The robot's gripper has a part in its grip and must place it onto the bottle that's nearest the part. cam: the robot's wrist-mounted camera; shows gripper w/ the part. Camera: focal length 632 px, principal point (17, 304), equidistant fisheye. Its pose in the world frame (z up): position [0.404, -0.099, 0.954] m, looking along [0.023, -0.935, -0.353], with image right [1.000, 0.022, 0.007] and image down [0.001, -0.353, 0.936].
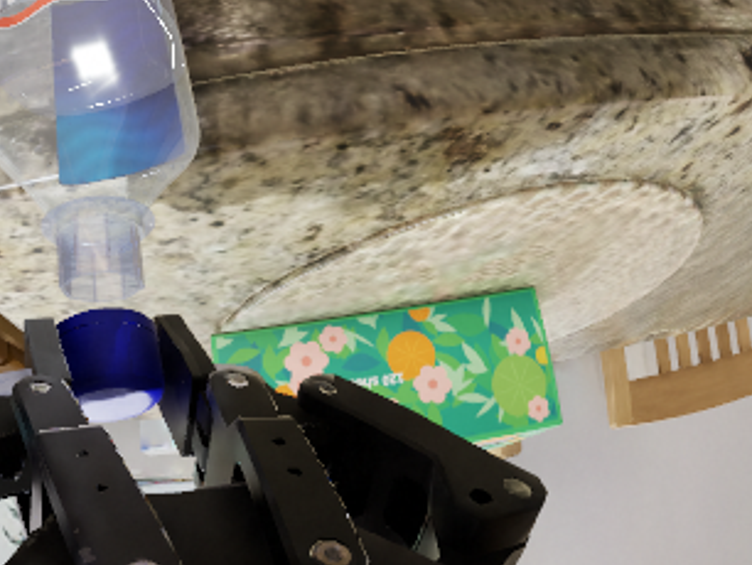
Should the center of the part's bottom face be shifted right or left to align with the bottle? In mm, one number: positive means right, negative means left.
1
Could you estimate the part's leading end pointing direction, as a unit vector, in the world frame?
[-0.02, -0.19, -0.98]
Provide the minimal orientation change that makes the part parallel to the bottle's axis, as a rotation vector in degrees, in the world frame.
[11, -1, 0]
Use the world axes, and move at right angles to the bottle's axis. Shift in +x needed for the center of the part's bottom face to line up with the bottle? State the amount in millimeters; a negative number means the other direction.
0
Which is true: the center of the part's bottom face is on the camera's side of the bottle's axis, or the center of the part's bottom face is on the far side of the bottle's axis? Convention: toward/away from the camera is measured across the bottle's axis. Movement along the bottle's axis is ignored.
far side
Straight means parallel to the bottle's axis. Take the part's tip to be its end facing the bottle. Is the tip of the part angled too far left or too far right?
Too far left
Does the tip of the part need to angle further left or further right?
Further right
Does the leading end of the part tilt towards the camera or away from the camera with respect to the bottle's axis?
away
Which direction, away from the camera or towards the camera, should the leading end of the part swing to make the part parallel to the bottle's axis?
towards
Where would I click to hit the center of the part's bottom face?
(102, 335)
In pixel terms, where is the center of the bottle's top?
(102, 287)
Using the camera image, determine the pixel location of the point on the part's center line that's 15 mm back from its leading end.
(108, 385)
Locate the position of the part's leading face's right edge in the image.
(156, 329)
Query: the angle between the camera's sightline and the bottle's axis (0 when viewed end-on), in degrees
68.0
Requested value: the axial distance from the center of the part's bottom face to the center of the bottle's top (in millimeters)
13
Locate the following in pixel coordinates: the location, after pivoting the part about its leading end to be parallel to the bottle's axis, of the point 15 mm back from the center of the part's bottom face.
(105, 389)
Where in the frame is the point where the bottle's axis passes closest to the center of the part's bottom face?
(104, 331)
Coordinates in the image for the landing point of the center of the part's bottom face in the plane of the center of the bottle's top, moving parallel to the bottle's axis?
(100, 291)
